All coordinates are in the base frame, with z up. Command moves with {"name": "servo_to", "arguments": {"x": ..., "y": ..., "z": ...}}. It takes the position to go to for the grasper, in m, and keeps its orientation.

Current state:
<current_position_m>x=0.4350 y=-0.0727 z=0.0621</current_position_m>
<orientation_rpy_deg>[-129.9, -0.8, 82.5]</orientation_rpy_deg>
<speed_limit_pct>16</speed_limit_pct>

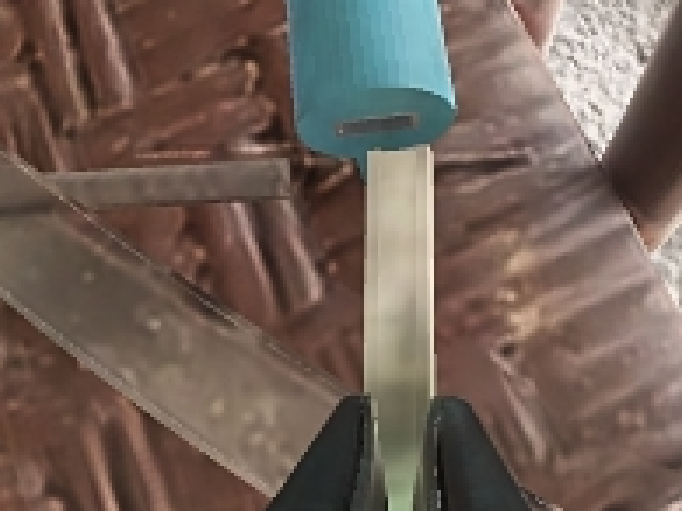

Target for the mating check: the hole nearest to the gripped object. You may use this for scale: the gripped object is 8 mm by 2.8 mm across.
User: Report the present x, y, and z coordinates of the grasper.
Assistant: x=0.4350 y=-0.0727 z=0.0621

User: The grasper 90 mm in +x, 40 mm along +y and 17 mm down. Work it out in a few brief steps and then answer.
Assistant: Now at x=0.4350 y=-0.0727 z=0.0621
Move by x=0.0900 y=0.0400 z=-0.0170
x: 0.4350 + 0.0900 = 0.5250
y: -0.0727 + 0.0400 = -0.0327
z: 0.0621 - 0.0170 = 0.0451
=> {"name": "servo_to", "arguments": {"x": 0.5250, "y": -0.0327, "z": 0.0451}}

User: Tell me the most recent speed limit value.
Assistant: 16%
